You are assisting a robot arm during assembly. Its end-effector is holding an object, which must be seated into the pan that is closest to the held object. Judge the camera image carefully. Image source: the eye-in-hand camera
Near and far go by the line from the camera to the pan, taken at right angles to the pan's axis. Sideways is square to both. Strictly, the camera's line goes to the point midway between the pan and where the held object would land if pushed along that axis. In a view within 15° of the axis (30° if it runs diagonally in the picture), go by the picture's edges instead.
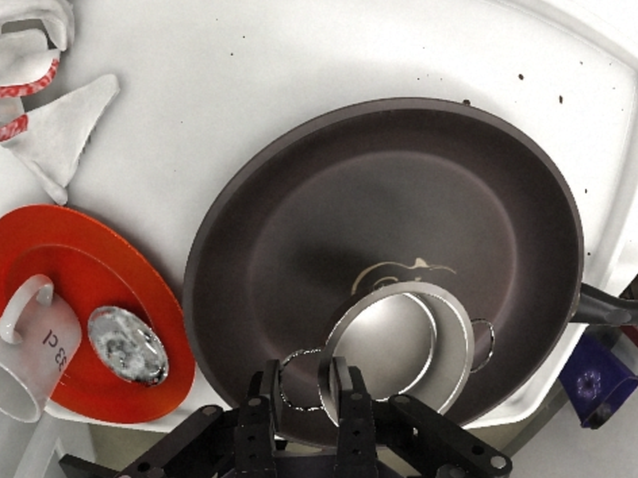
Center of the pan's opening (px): [408, 335]
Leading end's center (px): [381, 349]
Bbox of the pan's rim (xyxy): [193, 110, 579, 448]
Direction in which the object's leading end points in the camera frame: [-0.28, -0.22, 0.94]
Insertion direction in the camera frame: [-0.10, -0.56, 0.82]
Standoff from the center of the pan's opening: 21.5 mm
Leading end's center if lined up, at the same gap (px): [417, 356]
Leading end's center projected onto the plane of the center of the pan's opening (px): [375, 327]
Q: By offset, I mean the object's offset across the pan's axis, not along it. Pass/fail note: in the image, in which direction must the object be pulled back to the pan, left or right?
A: Right
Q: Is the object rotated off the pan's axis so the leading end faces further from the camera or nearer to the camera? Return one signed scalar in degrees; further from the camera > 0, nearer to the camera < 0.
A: +15.5
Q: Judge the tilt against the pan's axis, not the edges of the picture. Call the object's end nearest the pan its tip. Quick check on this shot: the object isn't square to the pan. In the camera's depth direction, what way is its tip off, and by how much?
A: Away from the camera, 15.5°
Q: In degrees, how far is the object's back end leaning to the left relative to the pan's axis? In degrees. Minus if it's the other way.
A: -17.4
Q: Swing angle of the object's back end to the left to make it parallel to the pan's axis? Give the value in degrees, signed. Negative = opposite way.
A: +17.4
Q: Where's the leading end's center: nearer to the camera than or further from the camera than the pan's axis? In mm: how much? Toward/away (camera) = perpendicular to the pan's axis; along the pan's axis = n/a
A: Nearer, 17.8 mm
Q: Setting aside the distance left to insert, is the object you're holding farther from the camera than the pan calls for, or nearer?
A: Nearer
